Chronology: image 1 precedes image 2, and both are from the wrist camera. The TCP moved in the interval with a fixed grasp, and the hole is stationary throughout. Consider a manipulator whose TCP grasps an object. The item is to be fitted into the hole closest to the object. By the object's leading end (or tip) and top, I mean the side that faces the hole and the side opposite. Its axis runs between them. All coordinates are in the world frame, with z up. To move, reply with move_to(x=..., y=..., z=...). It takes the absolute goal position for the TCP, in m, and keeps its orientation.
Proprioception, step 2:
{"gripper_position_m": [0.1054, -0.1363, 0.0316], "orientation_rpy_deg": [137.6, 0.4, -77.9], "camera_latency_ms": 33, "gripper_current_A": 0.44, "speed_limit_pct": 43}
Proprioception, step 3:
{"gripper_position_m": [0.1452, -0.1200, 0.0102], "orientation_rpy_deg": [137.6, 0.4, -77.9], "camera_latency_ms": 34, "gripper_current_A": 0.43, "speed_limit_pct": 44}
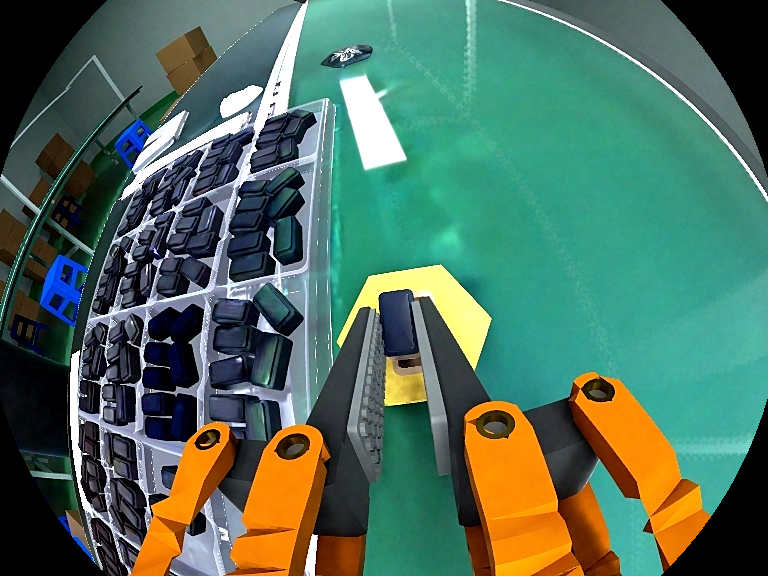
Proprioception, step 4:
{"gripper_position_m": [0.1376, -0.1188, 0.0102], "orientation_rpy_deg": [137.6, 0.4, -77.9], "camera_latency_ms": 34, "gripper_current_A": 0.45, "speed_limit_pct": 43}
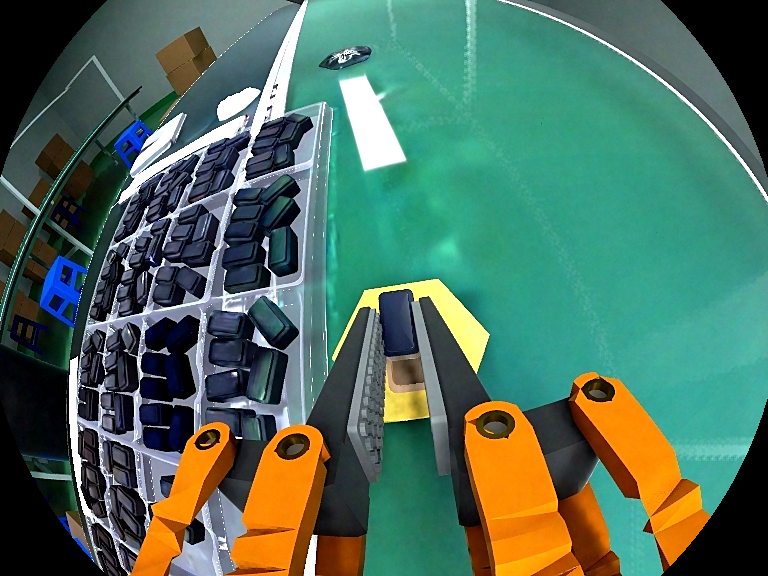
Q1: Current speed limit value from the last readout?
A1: 43%
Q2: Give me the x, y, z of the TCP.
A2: [0.1376, -0.1188, 0.0102]
